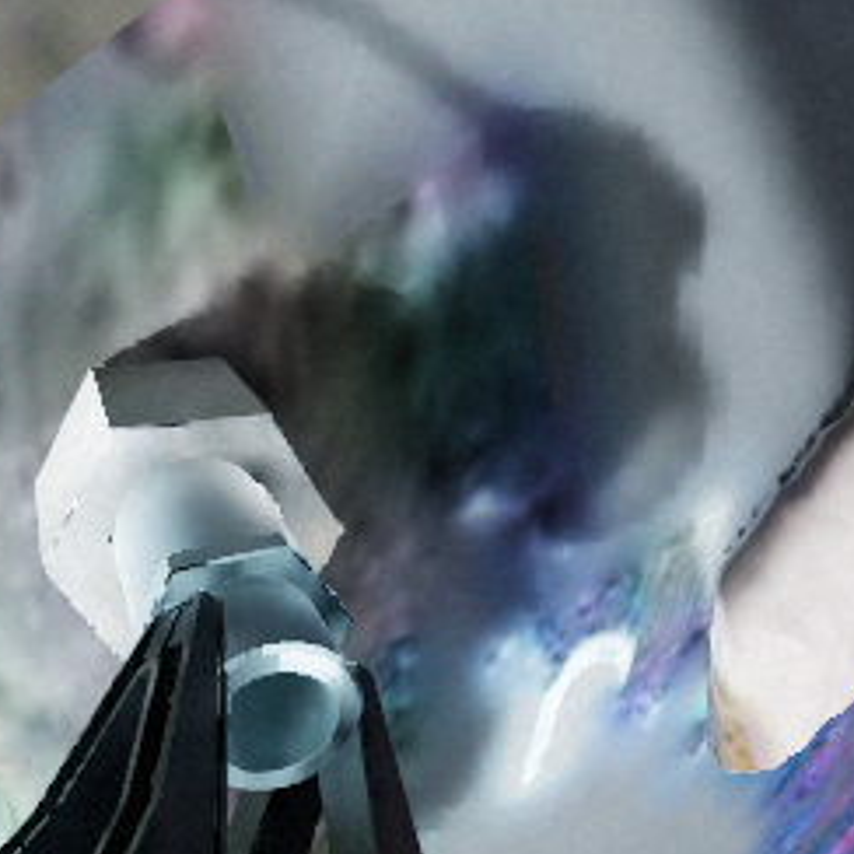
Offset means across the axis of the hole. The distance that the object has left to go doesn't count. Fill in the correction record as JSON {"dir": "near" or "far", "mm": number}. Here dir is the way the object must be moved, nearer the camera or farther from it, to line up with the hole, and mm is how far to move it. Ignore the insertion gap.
{"dir": "far", "mm": 4.7}
